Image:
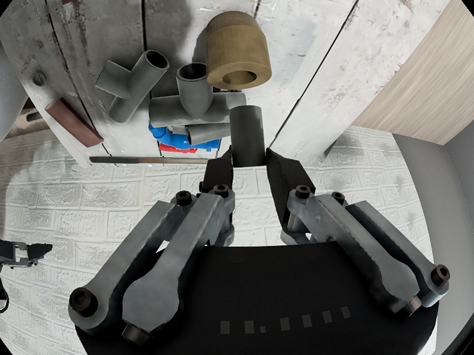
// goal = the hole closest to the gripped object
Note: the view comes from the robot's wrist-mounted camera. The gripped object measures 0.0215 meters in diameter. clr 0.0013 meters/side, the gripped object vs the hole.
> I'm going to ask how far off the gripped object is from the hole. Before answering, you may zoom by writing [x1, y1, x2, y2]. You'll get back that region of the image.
[170, 50, 310, 190]
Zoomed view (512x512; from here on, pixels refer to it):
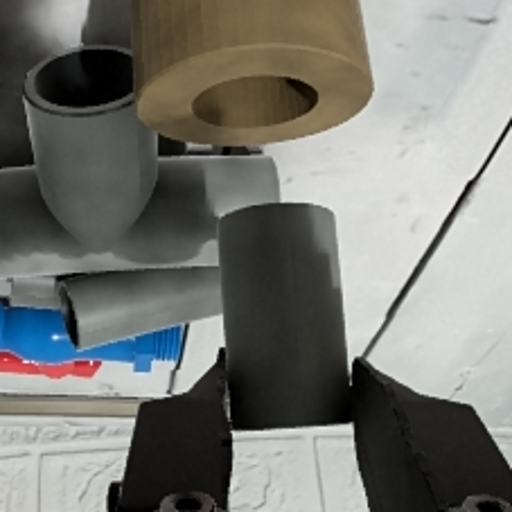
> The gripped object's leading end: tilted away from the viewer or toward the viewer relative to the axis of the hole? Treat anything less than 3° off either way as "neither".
neither
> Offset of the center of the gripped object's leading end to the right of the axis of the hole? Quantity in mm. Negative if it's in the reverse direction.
+1.6
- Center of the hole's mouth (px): (255, 103)
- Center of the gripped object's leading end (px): (275, 219)
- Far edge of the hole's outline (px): (258, 127)
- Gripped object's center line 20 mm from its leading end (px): (284, 327)
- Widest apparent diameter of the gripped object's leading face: 119 px
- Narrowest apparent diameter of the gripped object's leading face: 32 px
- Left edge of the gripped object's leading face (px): (216, 224)
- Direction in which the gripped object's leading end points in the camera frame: [-0.07, -1.00, -0.06]
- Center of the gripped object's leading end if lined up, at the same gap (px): (267, 221)
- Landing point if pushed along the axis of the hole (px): (263, 101)
